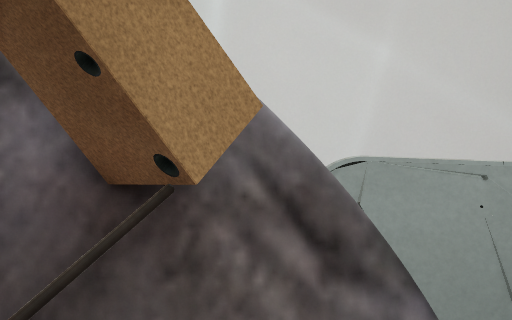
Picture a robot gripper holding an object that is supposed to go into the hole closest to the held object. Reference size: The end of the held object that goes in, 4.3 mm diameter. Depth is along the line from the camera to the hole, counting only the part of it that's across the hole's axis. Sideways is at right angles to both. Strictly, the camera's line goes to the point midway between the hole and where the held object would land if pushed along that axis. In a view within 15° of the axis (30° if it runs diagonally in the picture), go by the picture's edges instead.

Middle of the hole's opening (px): (166, 165)
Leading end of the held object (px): (171, 187)
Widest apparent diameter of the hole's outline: 27 px
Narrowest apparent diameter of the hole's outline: 12 px
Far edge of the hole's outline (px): (162, 170)
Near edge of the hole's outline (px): (169, 161)
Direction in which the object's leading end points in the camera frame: [0.69, -0.61, 0.39]
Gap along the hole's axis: 5 mm
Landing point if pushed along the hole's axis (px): (180, 176)
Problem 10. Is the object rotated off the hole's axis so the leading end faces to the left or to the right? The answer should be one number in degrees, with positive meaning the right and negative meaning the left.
8
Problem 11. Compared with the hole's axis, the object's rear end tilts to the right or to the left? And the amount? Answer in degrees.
8 deg left
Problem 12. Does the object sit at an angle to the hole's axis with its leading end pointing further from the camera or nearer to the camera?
Nearer
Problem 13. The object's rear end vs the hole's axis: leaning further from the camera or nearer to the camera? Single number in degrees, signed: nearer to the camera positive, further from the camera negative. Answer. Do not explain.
-6
